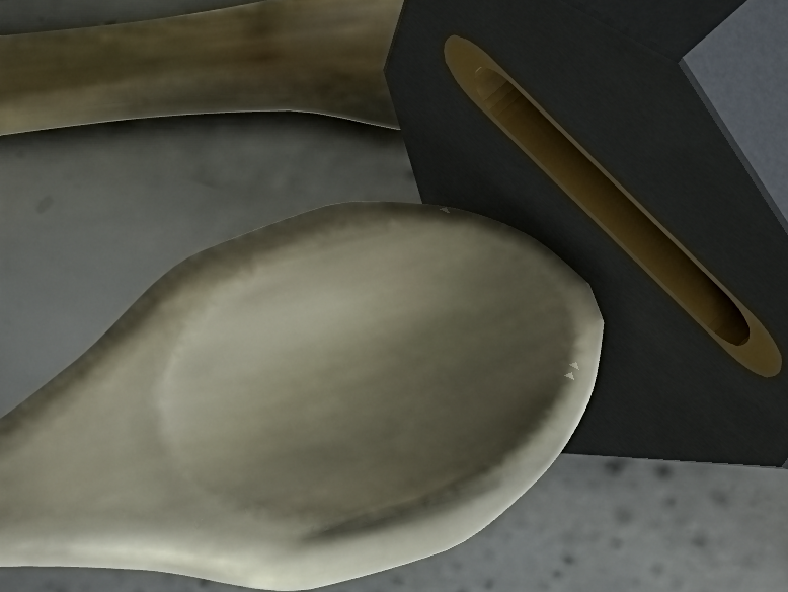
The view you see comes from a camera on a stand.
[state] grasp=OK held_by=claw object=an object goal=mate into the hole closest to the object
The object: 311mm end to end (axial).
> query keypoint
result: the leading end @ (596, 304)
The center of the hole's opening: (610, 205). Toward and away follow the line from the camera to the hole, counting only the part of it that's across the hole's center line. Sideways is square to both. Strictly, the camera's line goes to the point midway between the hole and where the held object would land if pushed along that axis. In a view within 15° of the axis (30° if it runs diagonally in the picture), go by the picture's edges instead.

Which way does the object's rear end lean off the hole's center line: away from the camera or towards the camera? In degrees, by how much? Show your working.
If it were straight, the object would be seen about 68° from end-on
It's seen about 80° from end-on
Its rear end leans 80 - 68 = 12° away from the camera, so its leading end points towards the camera
Final answer: 12 degrees away
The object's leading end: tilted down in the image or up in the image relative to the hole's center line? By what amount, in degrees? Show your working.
Leading end at (596, 304)
50 mm back along its center line: (276, 411)
If it were straight, that would be at (356, 522)
The difference has a component of 136.7 px up in the image
At about 6.94 px/mm, that's 136.7 / 6.94 = 19.7 mm
Its rear end leans asin(19.7 / 50) = 23° that way, so its leading end points down in the image
Final answer: 23 degrees down
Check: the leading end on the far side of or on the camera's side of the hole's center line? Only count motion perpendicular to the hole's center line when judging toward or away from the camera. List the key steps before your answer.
Leading end at (596, 304), hole at (610, 205)
Gap along the axis ≈ 3.1 mm
Pushed straight in, it lands at (611, 291)
Its miss has a component of 56.4 px away from the camera
Scale that way ≈ 2.69 px/mm
Offset = 56.4 / 2.69 = 21.0 mm
Final answer: far side
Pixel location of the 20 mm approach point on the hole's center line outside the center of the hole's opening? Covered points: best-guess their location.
(512, 292)
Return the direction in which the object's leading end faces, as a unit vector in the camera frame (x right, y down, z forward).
[0.94, -0.31, 0.16]
